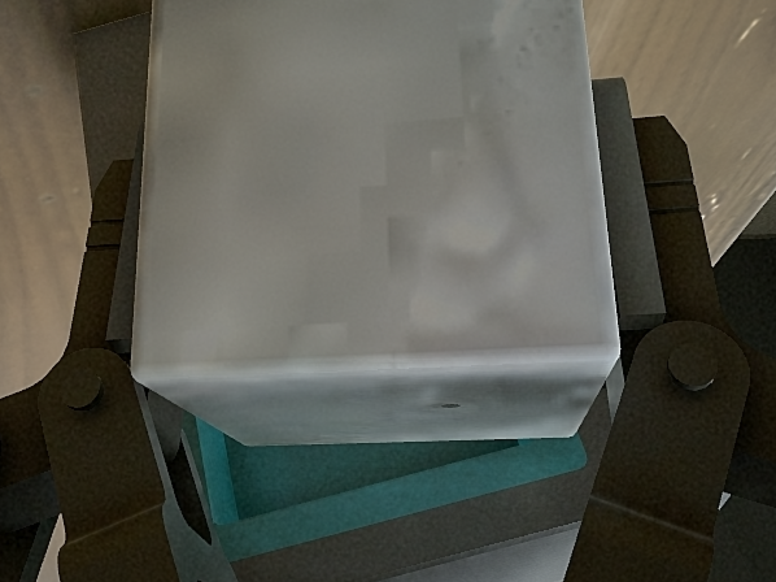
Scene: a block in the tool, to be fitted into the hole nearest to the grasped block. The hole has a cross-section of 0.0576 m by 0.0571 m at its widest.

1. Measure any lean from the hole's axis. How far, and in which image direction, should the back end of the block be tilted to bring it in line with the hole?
3° to the right

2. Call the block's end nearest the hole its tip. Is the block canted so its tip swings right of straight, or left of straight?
Right

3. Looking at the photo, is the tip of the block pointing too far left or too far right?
It's pointing too far right.

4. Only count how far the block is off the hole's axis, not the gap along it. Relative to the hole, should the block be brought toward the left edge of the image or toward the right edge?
It should be brought toward the left edge.

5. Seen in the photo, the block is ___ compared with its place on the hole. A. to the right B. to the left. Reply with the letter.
A

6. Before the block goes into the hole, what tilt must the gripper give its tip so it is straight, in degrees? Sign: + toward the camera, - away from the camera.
+10°

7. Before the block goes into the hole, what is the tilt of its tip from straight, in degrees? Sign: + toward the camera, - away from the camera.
-10°

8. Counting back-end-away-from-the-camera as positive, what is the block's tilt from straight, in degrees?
-10 degrees

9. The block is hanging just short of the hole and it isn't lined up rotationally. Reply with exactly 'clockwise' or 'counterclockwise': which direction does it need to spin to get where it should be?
counterclockwise

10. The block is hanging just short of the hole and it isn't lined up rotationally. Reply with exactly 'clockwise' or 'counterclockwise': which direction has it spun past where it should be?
clockwise

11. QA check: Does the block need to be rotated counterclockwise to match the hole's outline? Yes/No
Yes
